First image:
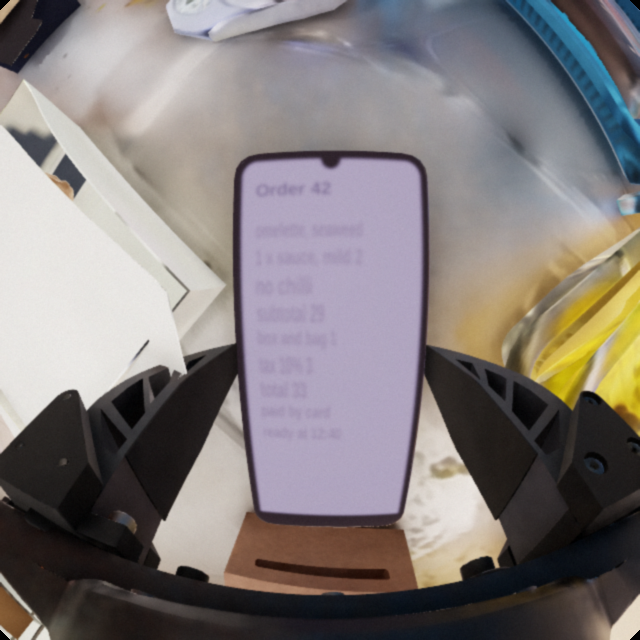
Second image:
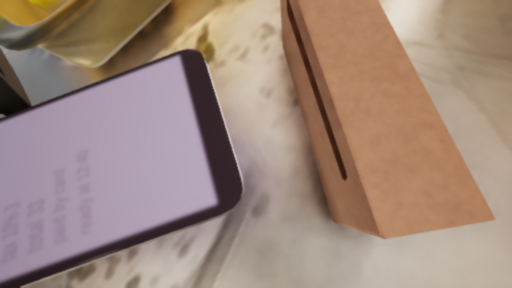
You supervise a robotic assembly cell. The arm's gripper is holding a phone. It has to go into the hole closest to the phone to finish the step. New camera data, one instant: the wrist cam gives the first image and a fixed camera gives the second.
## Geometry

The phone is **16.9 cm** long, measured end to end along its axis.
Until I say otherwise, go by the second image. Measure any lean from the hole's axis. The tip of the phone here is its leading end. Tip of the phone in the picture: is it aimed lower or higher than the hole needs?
higher
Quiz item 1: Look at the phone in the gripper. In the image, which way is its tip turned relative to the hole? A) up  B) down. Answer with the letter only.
A
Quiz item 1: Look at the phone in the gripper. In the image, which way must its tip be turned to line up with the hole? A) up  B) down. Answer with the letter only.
B
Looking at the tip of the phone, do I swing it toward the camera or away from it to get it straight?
Toward
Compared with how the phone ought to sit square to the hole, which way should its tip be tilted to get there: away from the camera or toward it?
Toward it
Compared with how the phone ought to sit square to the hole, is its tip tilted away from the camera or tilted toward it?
Away from the camera
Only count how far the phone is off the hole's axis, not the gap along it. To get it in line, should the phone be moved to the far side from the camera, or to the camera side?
To the camera side, 3.2 mm.
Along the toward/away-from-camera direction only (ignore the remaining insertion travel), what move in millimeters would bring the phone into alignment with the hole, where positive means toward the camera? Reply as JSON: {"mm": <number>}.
{"mm": 3.2}
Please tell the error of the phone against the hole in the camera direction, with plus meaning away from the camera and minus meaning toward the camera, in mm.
+3.2 mm
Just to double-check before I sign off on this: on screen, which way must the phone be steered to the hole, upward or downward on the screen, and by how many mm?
Upward, 5.2 mm
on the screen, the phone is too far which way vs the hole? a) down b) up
a
